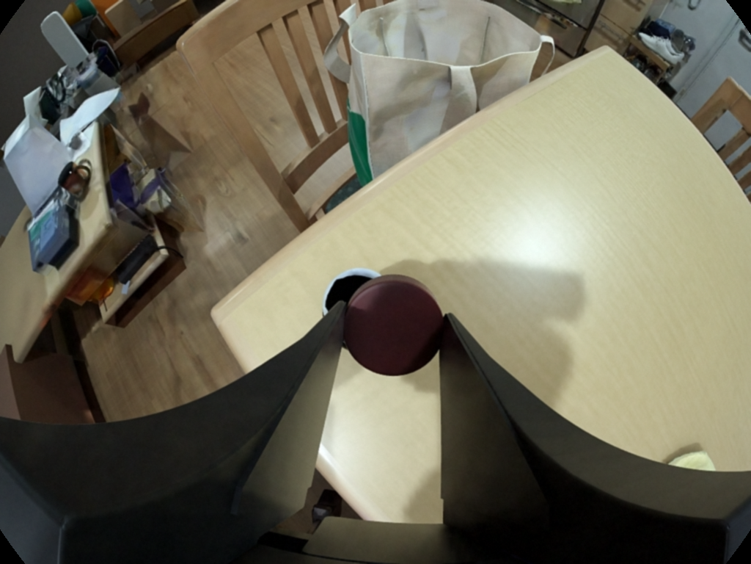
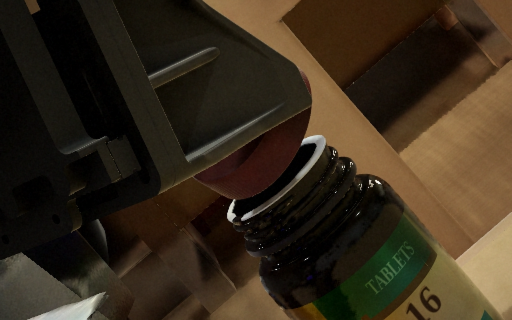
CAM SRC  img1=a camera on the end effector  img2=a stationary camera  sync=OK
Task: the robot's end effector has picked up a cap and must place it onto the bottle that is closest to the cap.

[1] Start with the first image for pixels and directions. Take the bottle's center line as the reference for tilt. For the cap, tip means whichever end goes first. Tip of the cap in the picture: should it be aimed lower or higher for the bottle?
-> lower
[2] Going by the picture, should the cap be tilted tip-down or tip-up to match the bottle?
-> tip-down
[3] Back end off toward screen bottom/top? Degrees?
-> Toward screen bottom, 27°
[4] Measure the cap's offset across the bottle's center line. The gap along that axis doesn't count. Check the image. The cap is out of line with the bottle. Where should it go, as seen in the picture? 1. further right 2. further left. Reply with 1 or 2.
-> 2
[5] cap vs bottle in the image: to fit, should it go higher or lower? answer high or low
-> high
